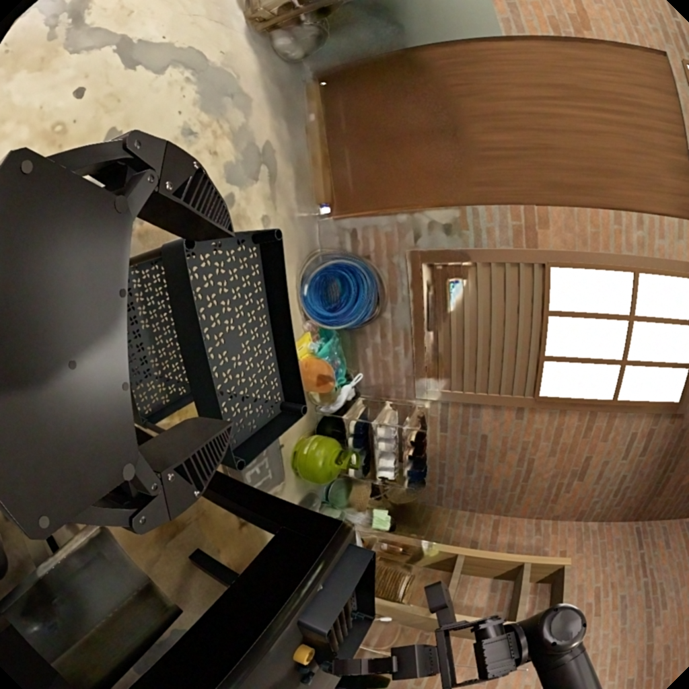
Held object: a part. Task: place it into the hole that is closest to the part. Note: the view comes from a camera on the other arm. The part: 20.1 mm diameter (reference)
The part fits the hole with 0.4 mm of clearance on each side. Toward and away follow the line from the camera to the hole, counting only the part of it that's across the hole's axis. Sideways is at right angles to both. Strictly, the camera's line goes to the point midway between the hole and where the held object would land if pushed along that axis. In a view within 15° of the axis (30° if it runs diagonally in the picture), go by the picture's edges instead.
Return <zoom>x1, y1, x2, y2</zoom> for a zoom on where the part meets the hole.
<zoom>290, 589, 390, 689</zoom>
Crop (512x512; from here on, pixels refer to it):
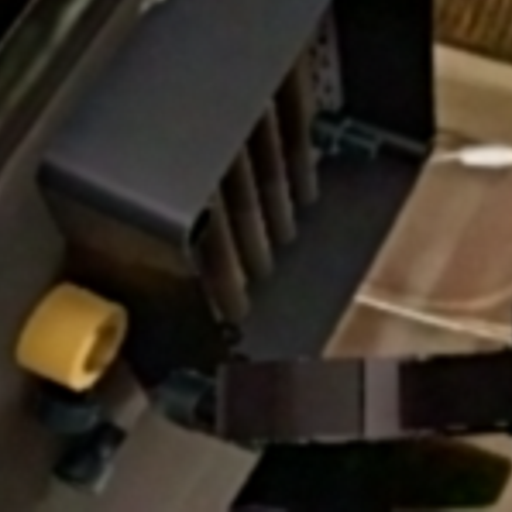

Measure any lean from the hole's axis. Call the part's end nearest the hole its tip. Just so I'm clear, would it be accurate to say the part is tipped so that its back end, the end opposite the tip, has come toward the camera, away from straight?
Yes

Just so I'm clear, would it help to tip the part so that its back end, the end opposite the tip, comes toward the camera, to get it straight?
No

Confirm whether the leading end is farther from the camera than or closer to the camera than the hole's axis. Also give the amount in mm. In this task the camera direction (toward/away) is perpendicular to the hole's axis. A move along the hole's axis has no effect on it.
Hard to tell from this view: probably between 14 mm closer and 2 mm farther. A closer look or another angle would help.

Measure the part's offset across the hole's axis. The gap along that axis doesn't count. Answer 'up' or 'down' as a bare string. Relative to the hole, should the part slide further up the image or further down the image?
up
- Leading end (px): [171, 393]
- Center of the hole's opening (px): [100, 349]
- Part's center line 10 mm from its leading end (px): [197, 403]
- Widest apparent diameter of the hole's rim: 57 px
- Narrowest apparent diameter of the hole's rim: 19 px
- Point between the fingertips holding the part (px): [230, 402]
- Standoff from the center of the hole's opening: 30 mm
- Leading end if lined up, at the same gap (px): [182, 385]
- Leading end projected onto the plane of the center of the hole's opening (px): [88, 356]
